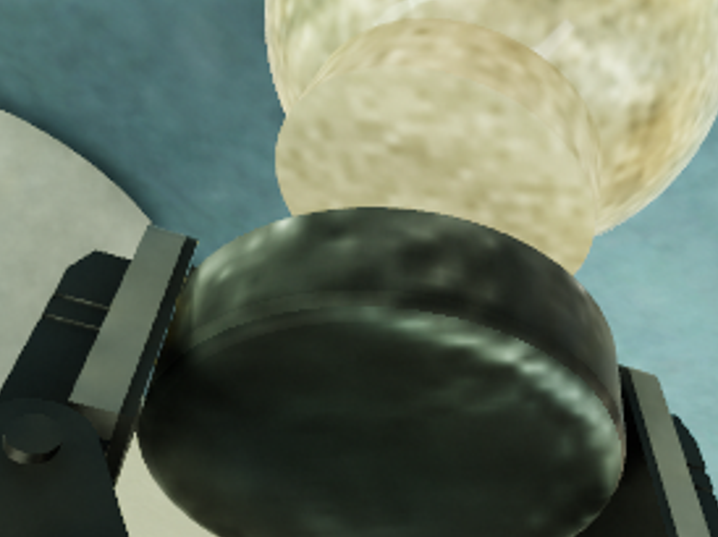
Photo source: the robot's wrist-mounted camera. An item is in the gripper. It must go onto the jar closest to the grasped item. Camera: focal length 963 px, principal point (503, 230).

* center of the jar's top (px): (432, 203)
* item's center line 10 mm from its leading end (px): (387, 429)
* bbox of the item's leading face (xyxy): [166, 206, 616, 493]
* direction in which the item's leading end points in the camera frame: [0.00, -0.68, 0.73]
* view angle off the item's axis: 51.5°
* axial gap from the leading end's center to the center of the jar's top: 31.2 mm
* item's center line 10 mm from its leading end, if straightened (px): (372, 429)
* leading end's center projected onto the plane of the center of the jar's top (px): (448, 224)
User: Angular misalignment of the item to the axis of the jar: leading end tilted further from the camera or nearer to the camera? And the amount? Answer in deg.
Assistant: 5.9° further
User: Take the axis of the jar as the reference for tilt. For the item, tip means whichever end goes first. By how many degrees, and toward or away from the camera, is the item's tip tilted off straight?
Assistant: 5.9 degrees, away from the camera.
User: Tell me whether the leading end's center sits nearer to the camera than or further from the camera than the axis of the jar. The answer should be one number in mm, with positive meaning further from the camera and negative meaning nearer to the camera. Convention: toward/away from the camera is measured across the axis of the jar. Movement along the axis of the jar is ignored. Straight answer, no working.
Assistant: 3.4
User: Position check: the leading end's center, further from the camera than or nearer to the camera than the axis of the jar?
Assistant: further
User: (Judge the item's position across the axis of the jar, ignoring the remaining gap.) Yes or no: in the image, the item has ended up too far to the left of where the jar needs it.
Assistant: No
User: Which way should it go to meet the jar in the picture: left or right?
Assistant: Left
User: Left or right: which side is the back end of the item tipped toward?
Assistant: Right
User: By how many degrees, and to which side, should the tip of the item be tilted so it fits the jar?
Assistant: 10.8° to the right
